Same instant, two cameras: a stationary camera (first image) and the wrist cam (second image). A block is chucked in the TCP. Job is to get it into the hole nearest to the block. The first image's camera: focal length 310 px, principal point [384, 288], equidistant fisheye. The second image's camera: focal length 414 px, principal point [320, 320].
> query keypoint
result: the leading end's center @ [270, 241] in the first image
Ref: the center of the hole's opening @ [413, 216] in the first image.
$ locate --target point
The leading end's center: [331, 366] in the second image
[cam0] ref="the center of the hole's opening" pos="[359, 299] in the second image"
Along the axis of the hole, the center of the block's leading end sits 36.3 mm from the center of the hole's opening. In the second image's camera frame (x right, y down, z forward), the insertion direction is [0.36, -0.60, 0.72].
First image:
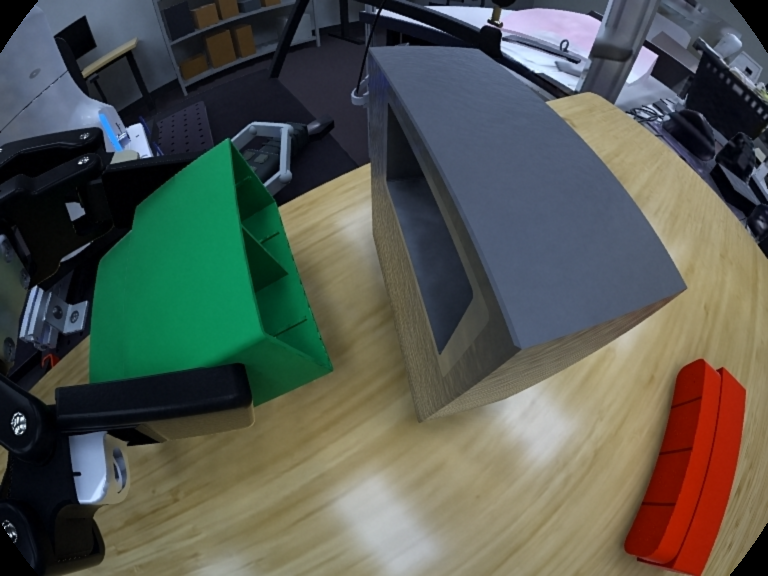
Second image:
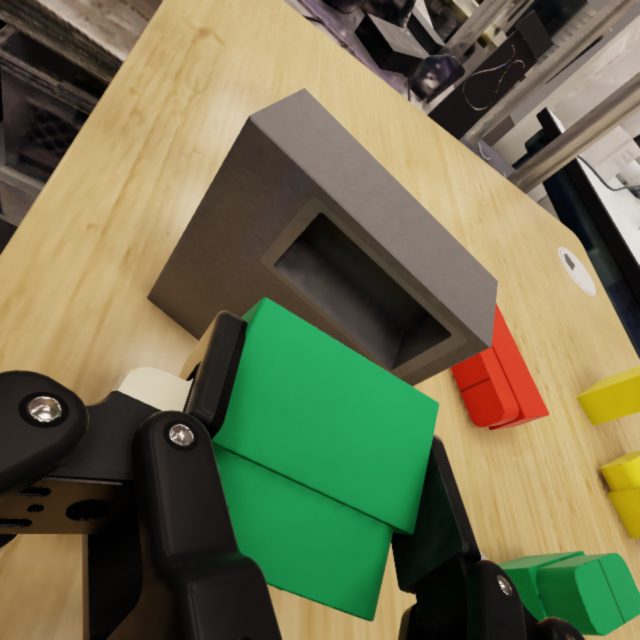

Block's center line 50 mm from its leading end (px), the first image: [140, 327]
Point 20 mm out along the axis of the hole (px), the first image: [335, 228]
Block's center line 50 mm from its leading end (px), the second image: [270, 538]
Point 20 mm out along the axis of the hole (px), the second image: [342, 332]
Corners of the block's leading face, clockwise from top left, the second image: [226, 329], [264, 295], [441, 403], [378, 415]
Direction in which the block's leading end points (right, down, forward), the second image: [0.32, -0.81, 0.49]
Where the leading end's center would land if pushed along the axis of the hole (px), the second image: [364, 300]
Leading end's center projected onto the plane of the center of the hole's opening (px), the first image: [415, 217]
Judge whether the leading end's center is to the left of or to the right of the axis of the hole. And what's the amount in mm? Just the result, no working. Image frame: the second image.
Right, 1.9 mm
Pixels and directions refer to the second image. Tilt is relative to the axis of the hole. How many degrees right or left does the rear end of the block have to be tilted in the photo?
7° left.
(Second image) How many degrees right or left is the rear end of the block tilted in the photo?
7° right.
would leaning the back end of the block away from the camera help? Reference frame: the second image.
no
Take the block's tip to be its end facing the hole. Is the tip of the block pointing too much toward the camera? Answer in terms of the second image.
Yes
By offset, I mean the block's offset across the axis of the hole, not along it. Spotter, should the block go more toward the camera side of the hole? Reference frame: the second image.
No
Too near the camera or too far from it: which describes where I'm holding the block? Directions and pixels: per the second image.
Too near the camera.
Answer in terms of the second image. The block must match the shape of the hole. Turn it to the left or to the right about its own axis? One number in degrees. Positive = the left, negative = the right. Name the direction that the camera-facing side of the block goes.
0
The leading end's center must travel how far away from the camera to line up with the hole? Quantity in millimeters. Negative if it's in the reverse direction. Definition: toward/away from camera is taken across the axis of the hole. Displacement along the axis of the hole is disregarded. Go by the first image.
+2.0
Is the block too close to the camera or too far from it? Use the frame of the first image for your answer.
Too close
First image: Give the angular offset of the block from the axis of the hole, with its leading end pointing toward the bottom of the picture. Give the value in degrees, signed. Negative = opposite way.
-18
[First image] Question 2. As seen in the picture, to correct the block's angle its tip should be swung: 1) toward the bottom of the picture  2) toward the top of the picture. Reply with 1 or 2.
1
